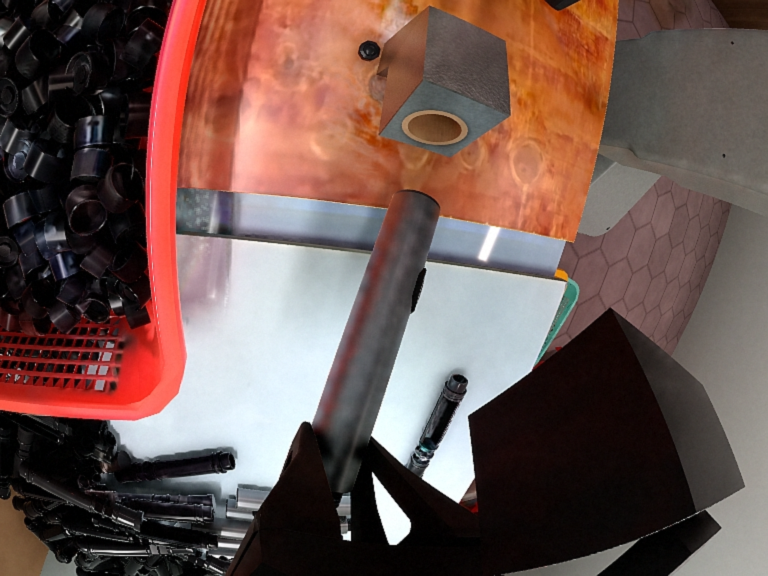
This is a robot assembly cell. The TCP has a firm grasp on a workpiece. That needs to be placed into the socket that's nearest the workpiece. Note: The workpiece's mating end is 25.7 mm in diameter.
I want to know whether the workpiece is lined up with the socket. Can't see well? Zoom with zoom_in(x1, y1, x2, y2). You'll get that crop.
zoom_in(200, 20, 570, 390)
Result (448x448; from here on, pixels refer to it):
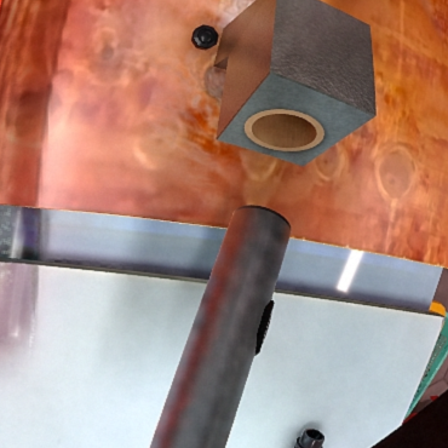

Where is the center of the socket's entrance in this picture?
(284, 131)

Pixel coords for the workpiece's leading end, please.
(262, 223)

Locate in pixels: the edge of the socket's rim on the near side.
(286, 113)

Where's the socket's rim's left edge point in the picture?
(251, 128)

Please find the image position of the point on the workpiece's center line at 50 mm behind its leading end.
(226, 331)

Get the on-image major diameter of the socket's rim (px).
65 px

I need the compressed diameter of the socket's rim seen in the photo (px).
34 px

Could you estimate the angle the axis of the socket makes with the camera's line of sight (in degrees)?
58°

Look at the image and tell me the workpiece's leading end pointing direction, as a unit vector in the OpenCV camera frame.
[0.31, -0.91, 0.28]

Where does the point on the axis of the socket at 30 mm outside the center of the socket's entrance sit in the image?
(278, 195)

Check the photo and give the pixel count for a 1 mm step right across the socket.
2.4

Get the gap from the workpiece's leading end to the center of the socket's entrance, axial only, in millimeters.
37 mm

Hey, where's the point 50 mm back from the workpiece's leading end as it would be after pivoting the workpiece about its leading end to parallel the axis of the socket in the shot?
(249, 341)

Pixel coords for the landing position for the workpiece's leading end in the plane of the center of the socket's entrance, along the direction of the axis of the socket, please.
(269, 148)

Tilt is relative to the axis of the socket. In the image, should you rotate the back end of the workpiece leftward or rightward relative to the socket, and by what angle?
Rightward, 10°

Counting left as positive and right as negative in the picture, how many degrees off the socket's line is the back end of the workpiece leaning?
10°

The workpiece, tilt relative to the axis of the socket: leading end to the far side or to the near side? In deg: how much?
Far side, 13°

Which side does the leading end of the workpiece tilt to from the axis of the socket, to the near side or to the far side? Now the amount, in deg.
Far side, 13°

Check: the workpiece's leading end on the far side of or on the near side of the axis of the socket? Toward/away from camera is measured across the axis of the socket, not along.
Far side

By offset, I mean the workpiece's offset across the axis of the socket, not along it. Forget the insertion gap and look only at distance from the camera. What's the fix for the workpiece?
Move it toward the camera.
